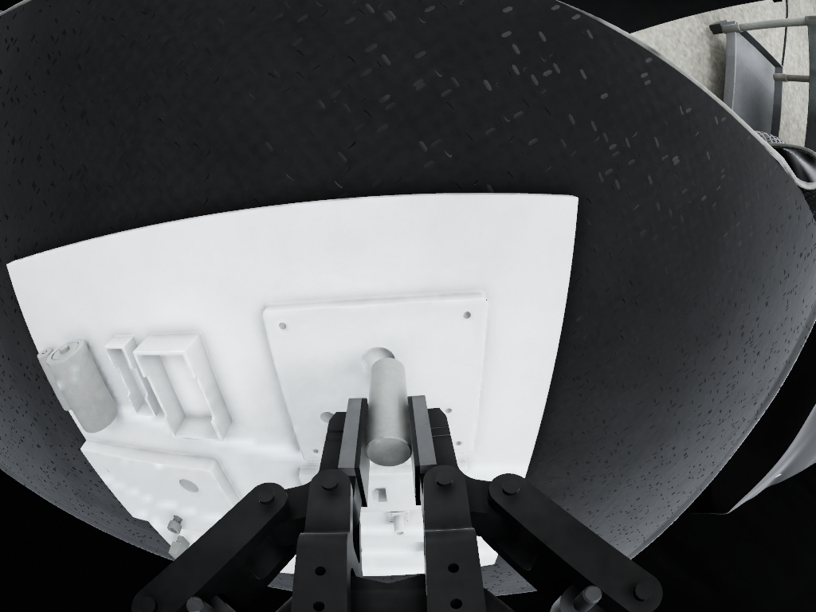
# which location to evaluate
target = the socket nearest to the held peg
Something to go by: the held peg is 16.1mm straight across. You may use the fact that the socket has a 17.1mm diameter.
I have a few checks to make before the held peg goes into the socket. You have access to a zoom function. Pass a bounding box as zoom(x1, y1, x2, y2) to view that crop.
zoom(290, 260, 510, 480)
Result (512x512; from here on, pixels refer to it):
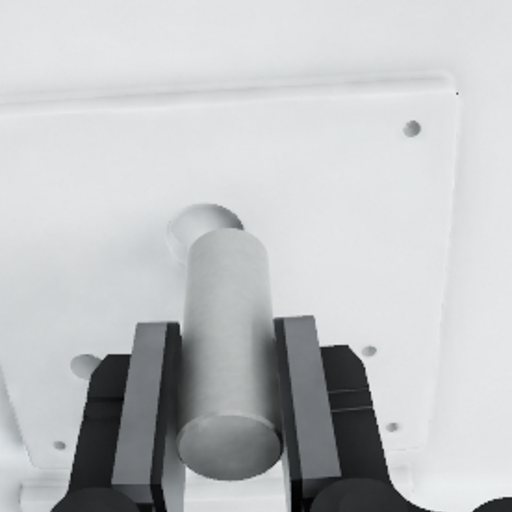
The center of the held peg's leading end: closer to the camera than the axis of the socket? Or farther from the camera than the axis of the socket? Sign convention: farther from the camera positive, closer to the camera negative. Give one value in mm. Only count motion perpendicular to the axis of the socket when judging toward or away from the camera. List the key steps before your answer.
Leading end at [227, 261], socket at [205, 237]
Gap along the axis ≈ 18.4 mm
Pushed straight in, it lands at [226, 210]
Its miss has a component of 26.3 px closer to the camera
Scale that way ≈ 3.84 px/mm
Offset = 26.3 / 3.84 = 6.8 mm
Answer: -6.8
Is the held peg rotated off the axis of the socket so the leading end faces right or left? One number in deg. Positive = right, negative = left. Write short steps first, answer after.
Leading end at [227, 261]
30 mm back along its center line: [228, 363]
If it were straight, that would be at [230, 365]
The difference has a component of 2.2 px left
At about 6.01 px/mm, that's 2.2 / 6.01 = 0.4 mm
Its tail end leans asin(0.4 / 30) = 1° that way, so its leading end points right
Answer: 1
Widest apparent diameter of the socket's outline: 79 px
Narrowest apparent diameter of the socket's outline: 64 px
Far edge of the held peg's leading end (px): [227, 293]
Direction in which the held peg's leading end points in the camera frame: [-0.05, -0.41, 0.91]
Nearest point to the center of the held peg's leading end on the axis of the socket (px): [204, 288]
